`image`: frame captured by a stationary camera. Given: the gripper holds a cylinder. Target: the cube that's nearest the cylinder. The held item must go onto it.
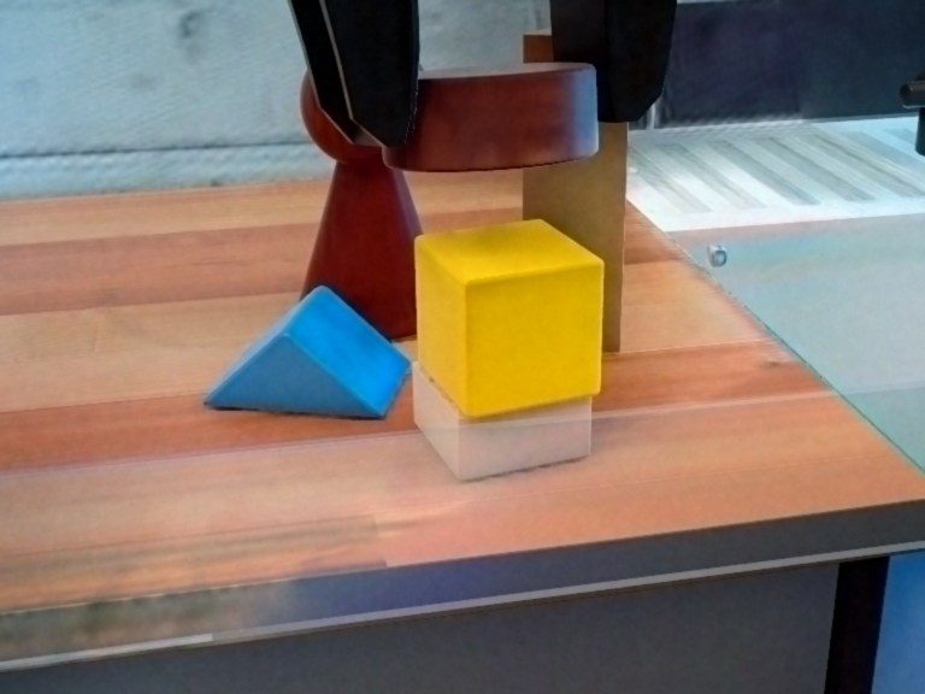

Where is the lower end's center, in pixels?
[490, 158]
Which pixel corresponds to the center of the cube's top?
[506, 246]
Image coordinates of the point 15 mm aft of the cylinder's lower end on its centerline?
[486, 78]
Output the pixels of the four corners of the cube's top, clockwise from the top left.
[411, 234], [543, 216], [606, 259], [464, 280]
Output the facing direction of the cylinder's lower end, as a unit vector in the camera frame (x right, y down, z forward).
[0.06, 0.97, 0.25]
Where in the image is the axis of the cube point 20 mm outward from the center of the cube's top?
[506, 144]
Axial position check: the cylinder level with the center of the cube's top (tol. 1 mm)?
no
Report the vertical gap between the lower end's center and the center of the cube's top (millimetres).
16.3 mm
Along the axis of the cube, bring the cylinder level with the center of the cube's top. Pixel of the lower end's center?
[491, 240]
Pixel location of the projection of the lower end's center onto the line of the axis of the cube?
[506, 164]
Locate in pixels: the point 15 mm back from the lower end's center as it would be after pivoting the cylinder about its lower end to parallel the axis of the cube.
[490, 79]
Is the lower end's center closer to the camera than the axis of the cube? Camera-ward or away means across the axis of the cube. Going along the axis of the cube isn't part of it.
no
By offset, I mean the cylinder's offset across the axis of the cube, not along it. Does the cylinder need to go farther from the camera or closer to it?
Closer to the camera, by 3.7 mm.
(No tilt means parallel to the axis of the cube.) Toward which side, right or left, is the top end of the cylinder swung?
left
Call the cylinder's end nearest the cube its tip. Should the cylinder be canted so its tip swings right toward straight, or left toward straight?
Left
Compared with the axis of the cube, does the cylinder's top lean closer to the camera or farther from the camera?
farther
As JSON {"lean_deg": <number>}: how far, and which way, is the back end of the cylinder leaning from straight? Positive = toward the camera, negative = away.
{"lean_deg": -9}
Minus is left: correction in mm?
2.9 mm
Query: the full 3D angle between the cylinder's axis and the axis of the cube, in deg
9°
